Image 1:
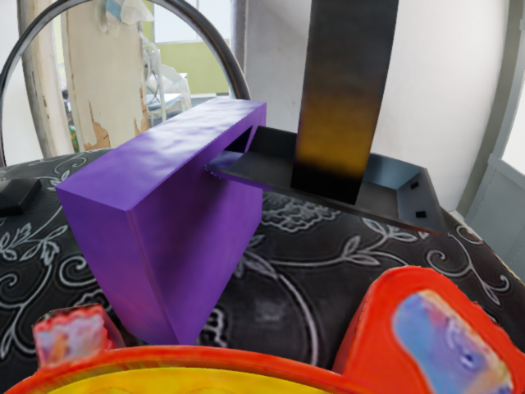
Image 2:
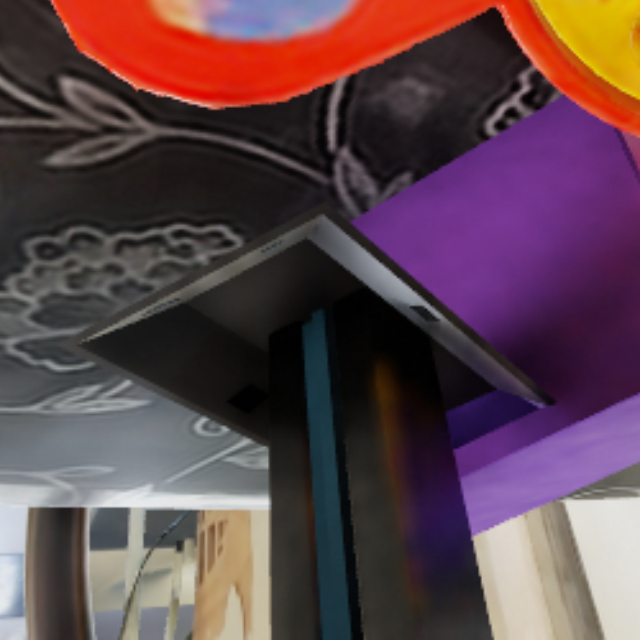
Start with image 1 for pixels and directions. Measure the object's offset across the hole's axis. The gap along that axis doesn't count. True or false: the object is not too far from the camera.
True
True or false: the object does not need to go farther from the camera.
False
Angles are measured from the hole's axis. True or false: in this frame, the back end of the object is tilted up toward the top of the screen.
False
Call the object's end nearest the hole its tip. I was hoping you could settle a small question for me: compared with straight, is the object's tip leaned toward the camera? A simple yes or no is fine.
No
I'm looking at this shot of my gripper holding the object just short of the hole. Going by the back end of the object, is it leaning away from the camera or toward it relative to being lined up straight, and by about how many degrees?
Toward the camera, 3°
